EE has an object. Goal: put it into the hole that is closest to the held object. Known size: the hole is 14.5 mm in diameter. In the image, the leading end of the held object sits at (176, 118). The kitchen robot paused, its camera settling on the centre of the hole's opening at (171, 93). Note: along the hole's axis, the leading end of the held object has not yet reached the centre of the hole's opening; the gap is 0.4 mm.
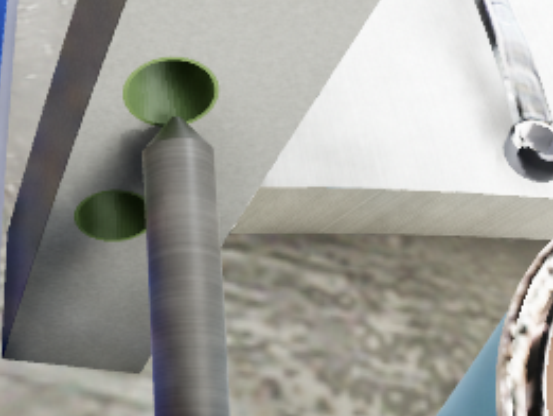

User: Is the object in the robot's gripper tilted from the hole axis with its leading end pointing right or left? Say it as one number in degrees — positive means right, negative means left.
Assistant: +2.3

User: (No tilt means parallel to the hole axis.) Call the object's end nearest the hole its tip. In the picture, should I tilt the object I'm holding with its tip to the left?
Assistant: Yes

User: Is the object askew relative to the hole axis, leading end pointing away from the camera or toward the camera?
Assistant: toward

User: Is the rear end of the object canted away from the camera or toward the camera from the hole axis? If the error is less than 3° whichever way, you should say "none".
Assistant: away

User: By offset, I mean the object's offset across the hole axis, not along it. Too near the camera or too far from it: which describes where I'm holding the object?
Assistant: Too far from it.

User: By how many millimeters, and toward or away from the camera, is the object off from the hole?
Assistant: 5.7 mm away from the camera.

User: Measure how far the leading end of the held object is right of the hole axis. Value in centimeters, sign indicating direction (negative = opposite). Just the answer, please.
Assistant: +0.03
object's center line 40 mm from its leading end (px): (189, 348)
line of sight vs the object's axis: 64.3°
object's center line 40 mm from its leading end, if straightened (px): (196, 313)
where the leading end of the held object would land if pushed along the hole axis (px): (175, 117)
